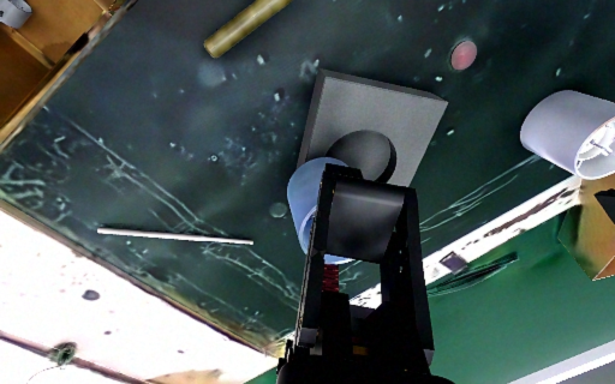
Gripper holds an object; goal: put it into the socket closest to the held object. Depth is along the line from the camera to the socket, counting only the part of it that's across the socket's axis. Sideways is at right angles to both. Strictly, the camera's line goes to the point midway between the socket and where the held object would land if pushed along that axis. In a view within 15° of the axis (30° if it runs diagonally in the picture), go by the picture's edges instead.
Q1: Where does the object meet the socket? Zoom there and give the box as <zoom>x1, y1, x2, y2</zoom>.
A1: <zoom>220, 70, 440, 290</zoom>
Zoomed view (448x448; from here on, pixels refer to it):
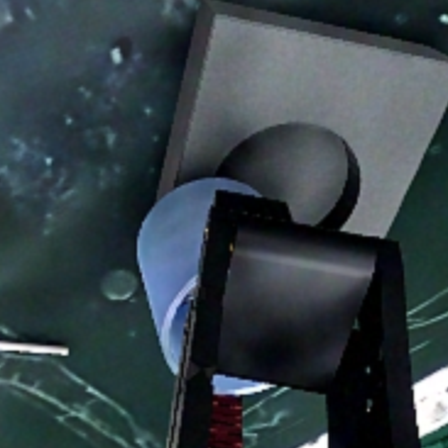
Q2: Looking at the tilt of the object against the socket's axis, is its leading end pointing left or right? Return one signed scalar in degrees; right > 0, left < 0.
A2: -6
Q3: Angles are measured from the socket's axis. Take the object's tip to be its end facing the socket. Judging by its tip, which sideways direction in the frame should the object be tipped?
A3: Right
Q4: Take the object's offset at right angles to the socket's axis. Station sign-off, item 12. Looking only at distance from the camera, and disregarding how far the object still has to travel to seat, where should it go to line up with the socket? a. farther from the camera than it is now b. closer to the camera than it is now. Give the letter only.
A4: b
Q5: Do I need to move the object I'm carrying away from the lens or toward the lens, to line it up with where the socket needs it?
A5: I need to move it toward the lens.
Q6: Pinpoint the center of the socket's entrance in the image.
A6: (284, 196)
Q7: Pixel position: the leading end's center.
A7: (207, 243)
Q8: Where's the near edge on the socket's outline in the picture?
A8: (259, 130)
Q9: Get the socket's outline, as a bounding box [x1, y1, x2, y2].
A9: [208, 122, 360, 260]
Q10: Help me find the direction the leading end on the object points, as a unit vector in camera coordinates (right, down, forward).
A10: [-0.21, -0.49, 0.85]
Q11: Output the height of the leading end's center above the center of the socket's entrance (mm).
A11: 3.8 mm
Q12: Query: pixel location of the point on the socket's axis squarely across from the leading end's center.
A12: (287, 201)
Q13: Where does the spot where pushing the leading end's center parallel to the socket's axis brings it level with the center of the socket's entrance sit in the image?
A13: (205, 238)
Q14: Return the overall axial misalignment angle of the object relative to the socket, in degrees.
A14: 6 degrees
